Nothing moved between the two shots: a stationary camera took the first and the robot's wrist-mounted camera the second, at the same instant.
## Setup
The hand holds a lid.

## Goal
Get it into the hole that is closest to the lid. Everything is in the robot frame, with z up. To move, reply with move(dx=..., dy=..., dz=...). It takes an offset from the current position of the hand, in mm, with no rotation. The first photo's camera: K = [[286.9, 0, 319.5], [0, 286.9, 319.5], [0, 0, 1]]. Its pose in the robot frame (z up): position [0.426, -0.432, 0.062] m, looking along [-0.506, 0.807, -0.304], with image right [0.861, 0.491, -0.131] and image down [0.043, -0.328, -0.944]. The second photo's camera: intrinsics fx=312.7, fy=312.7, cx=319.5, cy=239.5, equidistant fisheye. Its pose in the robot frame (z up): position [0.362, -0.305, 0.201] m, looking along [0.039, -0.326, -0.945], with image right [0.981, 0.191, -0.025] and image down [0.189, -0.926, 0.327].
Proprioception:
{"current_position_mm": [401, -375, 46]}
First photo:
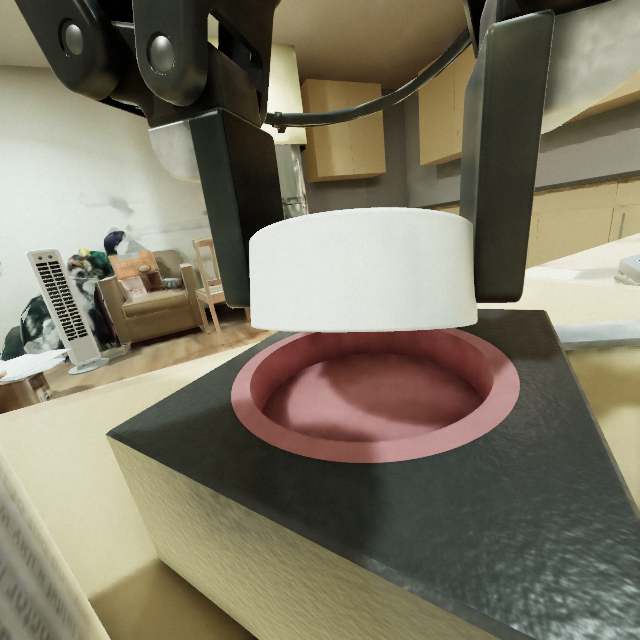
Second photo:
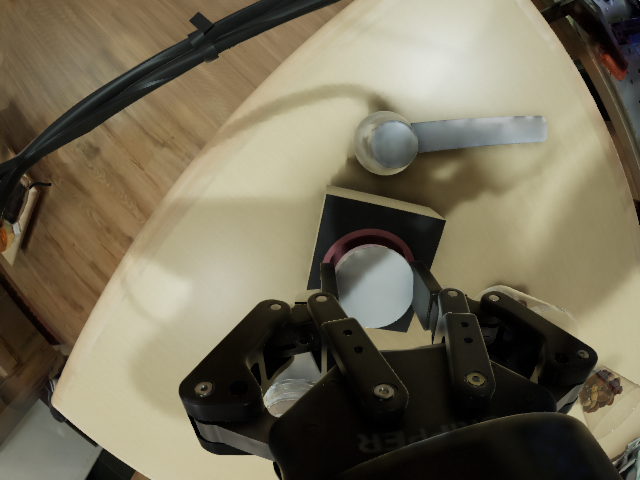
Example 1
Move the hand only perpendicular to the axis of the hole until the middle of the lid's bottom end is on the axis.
move(dx=0, dy=1, dz=0)
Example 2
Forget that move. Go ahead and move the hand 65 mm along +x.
move(dx=65, dy=0, dz=0)
